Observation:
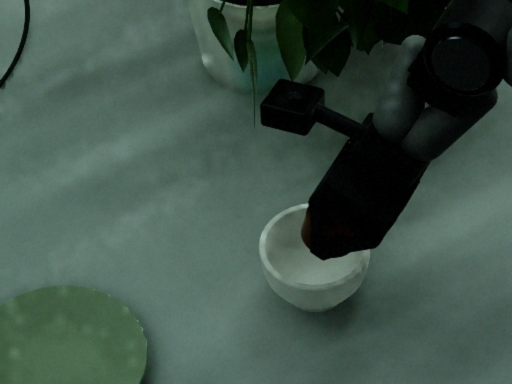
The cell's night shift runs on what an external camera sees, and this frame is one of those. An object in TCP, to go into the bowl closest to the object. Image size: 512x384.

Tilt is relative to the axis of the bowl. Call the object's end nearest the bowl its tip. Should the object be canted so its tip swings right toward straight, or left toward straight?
Right
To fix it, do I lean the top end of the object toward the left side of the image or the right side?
Left side
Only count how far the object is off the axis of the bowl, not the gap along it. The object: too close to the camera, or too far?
Too close
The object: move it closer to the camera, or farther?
Farther
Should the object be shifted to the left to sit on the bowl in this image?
Yes
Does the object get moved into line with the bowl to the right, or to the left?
left
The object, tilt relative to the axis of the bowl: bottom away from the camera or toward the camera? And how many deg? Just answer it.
toward, 3°
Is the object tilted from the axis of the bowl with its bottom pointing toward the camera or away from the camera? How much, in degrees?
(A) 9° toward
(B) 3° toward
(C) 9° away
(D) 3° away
B
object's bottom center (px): (327, 237)
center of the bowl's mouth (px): (314, 244)
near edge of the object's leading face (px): (328, 258)
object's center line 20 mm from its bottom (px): (332, 221)
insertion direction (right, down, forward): [0.04, 0.65, 0.76]
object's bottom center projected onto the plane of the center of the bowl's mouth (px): (328, 253)
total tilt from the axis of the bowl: 13°
